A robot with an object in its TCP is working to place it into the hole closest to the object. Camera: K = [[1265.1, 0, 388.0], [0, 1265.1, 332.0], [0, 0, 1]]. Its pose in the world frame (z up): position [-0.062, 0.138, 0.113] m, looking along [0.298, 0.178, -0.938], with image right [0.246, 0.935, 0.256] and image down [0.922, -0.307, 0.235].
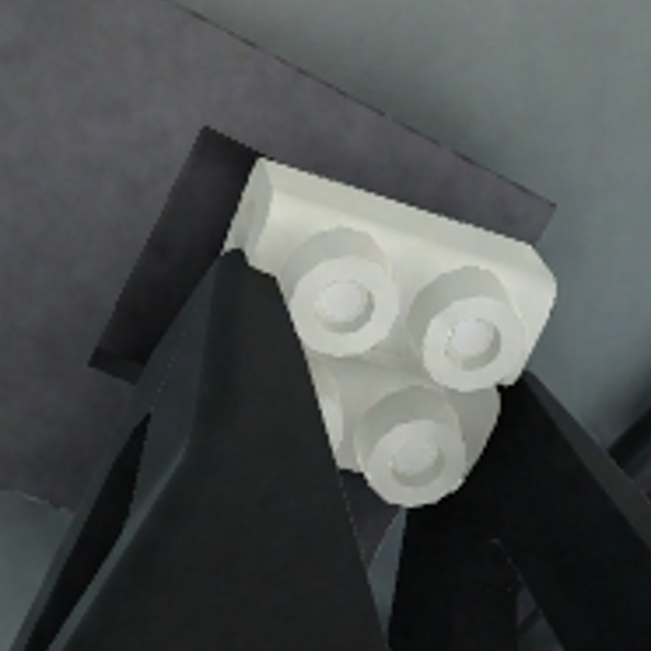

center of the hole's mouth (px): [279, 307]
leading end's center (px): [349, 304]
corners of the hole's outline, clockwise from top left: [203, 123], [460, 252], [347, 473], [86, 365]
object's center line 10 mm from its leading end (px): [371, 360]
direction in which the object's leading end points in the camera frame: [-0.19, -0.45, 0.87]
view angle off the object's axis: 27°
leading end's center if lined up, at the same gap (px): [286, 316]
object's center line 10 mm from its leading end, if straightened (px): [379, 332]
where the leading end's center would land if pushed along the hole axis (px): [341, 296]
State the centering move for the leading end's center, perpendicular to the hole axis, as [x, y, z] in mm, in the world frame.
[-0.7, -5.4, 0.0]
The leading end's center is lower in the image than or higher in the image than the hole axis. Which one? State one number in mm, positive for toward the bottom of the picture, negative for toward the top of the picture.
-1
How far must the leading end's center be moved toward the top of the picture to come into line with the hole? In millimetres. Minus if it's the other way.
-1
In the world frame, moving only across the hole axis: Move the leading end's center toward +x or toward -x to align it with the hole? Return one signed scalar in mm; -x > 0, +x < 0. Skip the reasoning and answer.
1
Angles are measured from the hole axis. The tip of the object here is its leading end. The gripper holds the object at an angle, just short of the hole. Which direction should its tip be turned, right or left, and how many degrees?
Left, 3 degrees
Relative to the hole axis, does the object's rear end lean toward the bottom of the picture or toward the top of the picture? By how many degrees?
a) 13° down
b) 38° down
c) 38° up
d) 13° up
a
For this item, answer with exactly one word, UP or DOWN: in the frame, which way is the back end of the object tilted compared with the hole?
DOWN
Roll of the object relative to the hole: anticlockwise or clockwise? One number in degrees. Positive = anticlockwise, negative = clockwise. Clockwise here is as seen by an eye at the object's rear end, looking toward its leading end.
8
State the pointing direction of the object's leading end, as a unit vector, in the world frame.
[-0.20, 0.11, -0.97]
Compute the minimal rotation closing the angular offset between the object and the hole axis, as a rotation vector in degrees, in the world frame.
[-6, -12, 0]
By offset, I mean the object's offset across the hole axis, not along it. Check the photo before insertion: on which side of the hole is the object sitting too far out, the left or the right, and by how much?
The right, 5 mm
